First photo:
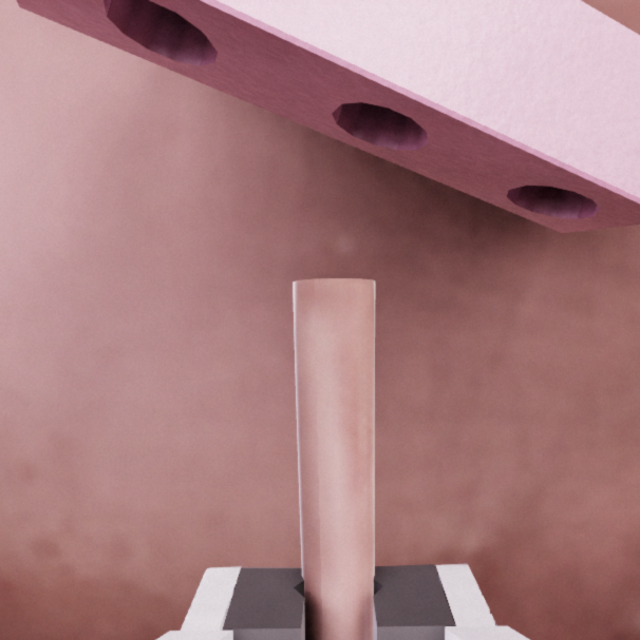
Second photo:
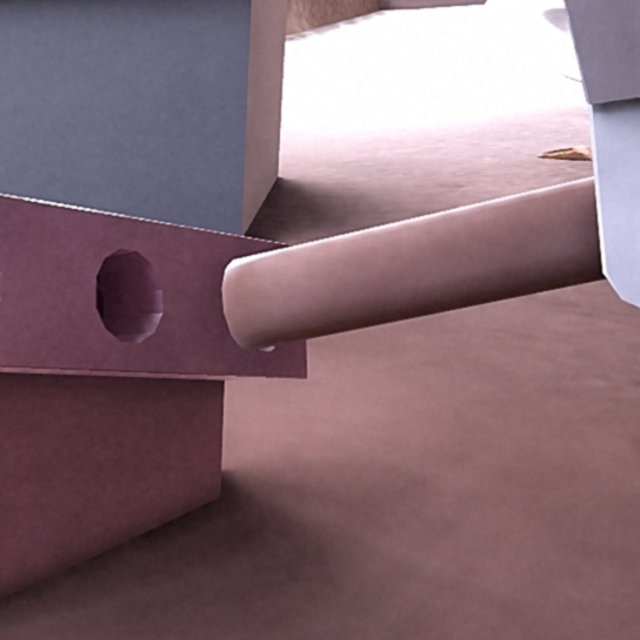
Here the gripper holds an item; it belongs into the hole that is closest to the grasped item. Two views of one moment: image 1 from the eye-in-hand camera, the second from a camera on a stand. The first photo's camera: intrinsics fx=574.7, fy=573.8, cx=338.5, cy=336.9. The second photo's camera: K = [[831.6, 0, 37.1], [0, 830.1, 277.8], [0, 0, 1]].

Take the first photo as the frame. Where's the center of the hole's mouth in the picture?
(380, 128)

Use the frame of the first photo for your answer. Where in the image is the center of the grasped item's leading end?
(334, 281)

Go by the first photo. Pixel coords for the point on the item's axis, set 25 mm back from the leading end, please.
(336, 455)

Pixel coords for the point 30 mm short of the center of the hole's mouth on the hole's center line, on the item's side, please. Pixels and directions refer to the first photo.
(317, 337)

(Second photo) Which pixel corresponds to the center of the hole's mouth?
(129, 295)

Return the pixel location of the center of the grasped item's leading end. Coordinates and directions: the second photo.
(242, 304)

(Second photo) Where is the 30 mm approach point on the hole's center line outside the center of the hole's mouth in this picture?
(288, 273)

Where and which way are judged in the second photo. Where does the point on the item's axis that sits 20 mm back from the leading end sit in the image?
(401, 281)

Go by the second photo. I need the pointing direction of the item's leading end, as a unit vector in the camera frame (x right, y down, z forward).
[-0.77, 0.16, 0.61]

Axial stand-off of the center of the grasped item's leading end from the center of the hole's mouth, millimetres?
21.7 mm

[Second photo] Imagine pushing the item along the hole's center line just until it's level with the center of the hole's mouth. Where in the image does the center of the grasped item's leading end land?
(134, 316)

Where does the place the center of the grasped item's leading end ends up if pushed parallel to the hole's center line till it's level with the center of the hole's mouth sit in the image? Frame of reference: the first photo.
(377, 136)

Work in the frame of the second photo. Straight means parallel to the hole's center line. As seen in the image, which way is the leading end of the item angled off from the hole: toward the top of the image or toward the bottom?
bottom

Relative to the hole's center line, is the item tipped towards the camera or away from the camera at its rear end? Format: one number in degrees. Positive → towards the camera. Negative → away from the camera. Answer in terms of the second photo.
-17

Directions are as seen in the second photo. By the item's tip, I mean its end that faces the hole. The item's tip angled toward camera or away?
toward

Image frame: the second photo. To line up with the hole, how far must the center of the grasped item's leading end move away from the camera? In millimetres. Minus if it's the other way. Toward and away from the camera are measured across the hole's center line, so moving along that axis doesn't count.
-0.4

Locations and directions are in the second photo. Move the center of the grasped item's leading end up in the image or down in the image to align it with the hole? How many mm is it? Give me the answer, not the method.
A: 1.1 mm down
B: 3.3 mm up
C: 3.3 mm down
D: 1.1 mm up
B

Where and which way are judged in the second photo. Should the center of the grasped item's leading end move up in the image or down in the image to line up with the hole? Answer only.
up

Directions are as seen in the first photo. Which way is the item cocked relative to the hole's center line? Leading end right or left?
left
